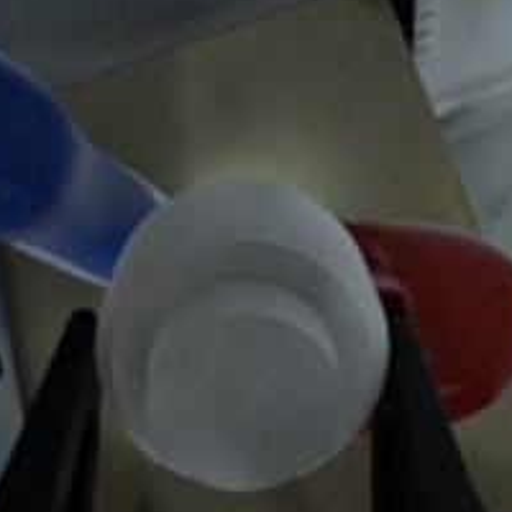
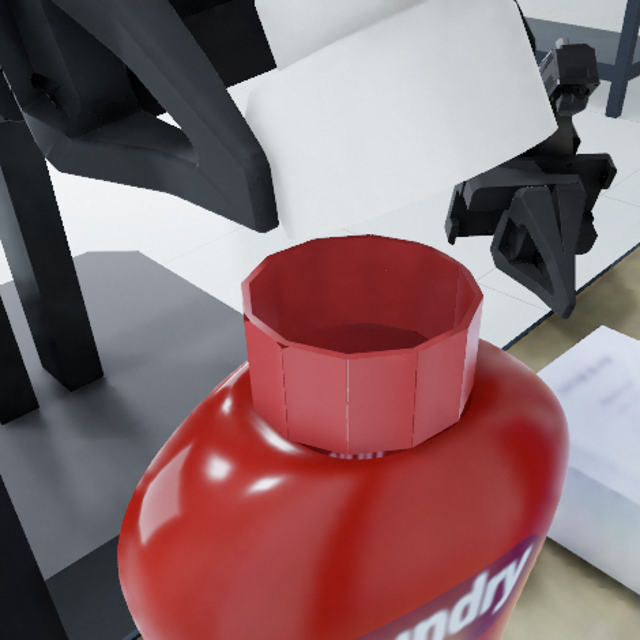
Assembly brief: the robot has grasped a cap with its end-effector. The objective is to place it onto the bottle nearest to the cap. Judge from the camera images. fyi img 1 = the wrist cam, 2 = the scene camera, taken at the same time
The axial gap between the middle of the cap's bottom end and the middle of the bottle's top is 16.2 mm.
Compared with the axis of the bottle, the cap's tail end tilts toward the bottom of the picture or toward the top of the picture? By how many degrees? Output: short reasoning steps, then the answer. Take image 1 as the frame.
Leading end at (240, 314)
30 mm back along its center line: (242, 396)
If it were straight, that would be at (203, 296)
The difference has a component of 98.6 px toward the bottom of the picture
At about 7.31 px/mm, that's 98.6 / 7.31 = 13.5 mm
Its tail end leans asin(13.5 / 30) = 27° that way, so its leading end points toward the top of the picture
So: down, 27°
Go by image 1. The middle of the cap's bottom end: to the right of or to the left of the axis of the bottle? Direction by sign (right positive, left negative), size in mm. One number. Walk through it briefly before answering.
Leading end at (240, 314), bottle at (311, 320)
Gap along the axis ≈ 16.2 mm
Pushed straight on, it lands at (255, 320)
Its miss has a component of 56.1 px left
Scale that way ≈ 5.33 px/mm
Offset = 56.1 / 5.33 = 10.5 mm
So: -10.5
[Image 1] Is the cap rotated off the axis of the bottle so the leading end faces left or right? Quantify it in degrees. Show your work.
Leading end at (240, 314)
30 mm back along its center line: (242, 396)
If it were straight, that would be at (203, 296)
The difference has a component of 33.6 px right
At about 7.33 px/mm, that's 33.6 / 7.33 = 4.6 mm
Its tail end leans asin(4.6 / 30) = 9° that way, so its leading end points left
So: left, 9°
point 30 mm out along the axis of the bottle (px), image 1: (294, 306)
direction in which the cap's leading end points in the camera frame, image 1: [0.02, -0.08, 1.00]
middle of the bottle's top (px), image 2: (360, 288)
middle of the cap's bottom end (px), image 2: (415, 183)
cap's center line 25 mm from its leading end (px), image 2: (357, 23)
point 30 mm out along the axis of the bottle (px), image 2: (359, 107)
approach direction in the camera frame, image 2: [0.02, 0.78, 0.62]
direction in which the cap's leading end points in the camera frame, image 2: [0.38, 0.87, 0.31]
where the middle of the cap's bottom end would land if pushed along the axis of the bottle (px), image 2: (411, 272)
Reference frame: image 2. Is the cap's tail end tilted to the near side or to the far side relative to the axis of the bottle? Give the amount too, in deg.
far side, 18°
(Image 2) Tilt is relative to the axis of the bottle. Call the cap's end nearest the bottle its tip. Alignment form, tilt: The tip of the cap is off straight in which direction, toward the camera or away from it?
The tip is off straight by 18° toward the camera.
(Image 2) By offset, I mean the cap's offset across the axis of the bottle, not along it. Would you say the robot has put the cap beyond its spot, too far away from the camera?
Yes
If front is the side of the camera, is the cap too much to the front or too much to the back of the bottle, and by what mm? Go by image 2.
Too much to the back, 5.8 mm.
